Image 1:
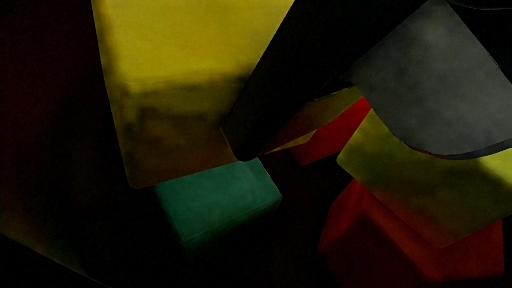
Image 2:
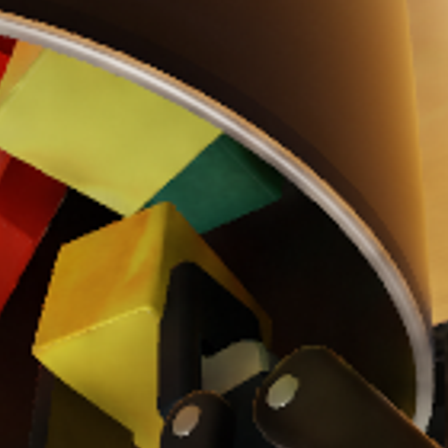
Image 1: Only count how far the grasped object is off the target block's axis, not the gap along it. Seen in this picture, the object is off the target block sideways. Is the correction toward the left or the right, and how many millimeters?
Toward the right, 2 mm
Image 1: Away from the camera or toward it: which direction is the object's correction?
Toward the camera.
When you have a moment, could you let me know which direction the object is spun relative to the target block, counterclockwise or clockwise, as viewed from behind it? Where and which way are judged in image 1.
Clockwise
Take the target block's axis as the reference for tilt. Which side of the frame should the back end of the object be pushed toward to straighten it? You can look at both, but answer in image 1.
Left
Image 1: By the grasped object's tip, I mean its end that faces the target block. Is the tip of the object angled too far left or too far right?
Too far left
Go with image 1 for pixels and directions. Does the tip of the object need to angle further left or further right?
Further right
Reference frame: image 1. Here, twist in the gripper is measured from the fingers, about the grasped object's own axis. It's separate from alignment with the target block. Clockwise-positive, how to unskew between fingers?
-7°
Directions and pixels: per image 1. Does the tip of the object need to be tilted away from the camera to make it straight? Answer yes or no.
no
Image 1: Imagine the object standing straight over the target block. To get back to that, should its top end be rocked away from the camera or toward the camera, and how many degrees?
Away from the camera, 2 degrees.
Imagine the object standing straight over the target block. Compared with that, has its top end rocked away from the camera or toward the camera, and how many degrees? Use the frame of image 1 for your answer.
Toward the camera, 2 degrees.
